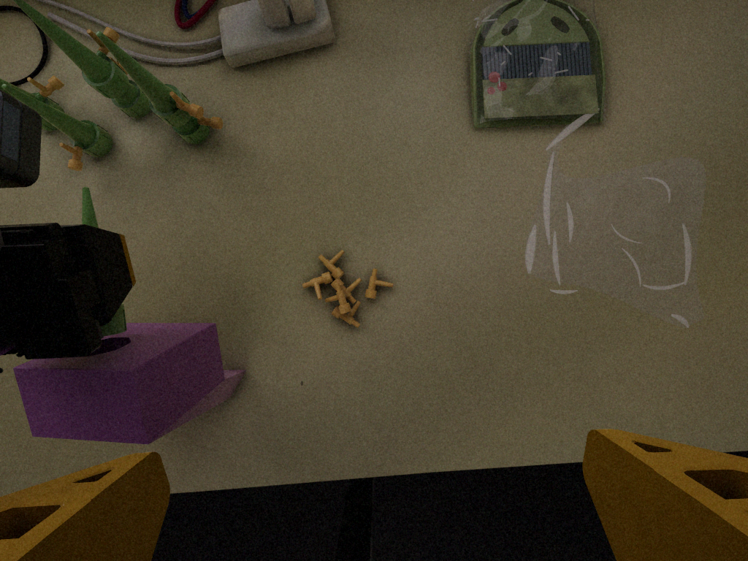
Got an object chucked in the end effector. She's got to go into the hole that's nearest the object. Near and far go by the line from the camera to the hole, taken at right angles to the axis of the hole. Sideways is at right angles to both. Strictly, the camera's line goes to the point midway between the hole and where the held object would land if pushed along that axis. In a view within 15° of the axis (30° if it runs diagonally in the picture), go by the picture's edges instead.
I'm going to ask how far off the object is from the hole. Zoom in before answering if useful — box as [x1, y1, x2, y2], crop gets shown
[0, 120, 250, 370]
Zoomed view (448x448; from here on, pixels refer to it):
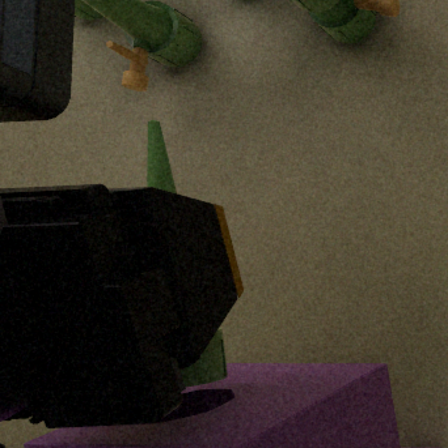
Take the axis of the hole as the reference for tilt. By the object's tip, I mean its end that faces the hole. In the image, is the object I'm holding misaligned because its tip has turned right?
No
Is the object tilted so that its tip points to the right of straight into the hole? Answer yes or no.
no
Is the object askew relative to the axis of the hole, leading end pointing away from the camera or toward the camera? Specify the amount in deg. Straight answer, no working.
6.5° toward
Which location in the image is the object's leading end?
(184, 382)
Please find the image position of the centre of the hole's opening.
(183, 404)
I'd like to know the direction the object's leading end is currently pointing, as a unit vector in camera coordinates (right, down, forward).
[0.06, 1.00, 0.07]
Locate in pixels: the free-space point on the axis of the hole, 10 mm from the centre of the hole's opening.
(177, 381)
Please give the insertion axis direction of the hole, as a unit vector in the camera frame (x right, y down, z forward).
[0.07, 0.97, 0.22]
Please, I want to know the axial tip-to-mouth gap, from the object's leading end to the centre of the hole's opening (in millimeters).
8.6
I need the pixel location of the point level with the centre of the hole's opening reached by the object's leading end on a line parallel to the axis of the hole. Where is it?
(188, 402)
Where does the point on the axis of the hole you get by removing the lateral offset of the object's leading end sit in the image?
(178, 384)
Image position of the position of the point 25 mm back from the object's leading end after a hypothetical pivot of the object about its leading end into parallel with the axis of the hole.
(170, 322)
